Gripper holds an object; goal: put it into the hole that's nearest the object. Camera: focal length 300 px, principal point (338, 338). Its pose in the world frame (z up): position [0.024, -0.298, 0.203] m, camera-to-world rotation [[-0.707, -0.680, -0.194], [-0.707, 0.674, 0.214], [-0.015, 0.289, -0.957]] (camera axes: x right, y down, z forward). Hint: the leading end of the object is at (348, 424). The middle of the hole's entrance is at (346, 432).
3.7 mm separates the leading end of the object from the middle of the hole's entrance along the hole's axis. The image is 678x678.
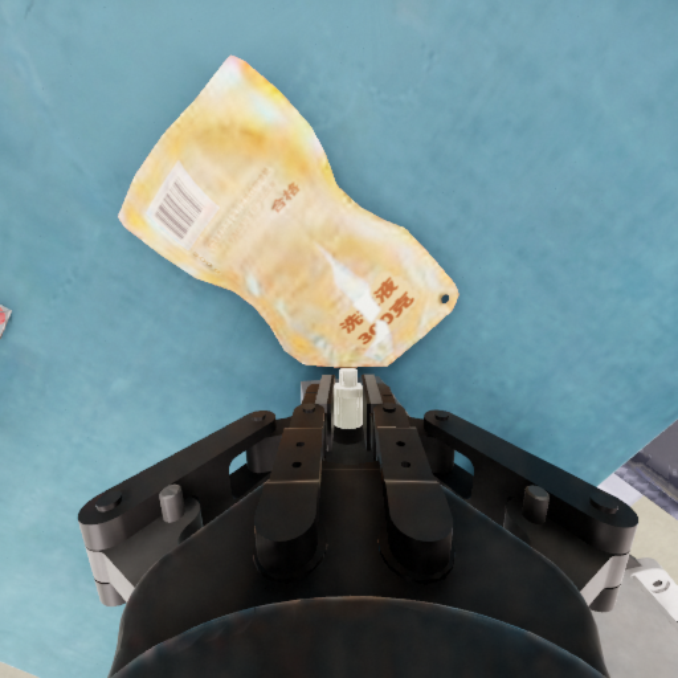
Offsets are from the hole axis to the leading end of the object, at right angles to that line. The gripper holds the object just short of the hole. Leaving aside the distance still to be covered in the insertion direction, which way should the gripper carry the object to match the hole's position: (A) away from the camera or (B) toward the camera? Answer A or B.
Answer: B
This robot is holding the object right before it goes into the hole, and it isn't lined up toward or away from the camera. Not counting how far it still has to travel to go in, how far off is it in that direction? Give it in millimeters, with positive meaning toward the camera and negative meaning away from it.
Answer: -2.0 mm
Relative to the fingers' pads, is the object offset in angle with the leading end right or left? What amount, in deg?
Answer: Left, 1.1°
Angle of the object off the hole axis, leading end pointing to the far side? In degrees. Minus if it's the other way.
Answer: -13.2
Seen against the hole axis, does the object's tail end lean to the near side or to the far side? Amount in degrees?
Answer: Far side, 13.2°
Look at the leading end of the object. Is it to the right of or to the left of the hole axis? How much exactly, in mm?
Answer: Right, 0.4 mm
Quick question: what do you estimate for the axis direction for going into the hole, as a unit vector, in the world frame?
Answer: [-0.70, 0.72, 0.00]
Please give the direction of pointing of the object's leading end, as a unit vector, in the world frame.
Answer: [-0.68, 0.69, 0.23]
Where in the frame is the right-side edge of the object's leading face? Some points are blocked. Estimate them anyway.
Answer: (362, 424)
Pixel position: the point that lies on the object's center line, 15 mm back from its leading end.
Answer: (348, 395)
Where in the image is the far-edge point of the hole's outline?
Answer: (347, 422)
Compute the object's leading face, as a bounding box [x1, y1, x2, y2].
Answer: [333, 419, 362, 429]
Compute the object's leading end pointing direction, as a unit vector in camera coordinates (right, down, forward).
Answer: [-0.01, 1.00, 0.06]
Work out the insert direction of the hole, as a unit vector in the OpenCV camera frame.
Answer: [-0.01, 0.96, 0.29]
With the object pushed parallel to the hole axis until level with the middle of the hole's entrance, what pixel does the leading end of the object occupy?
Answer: (347, 430)
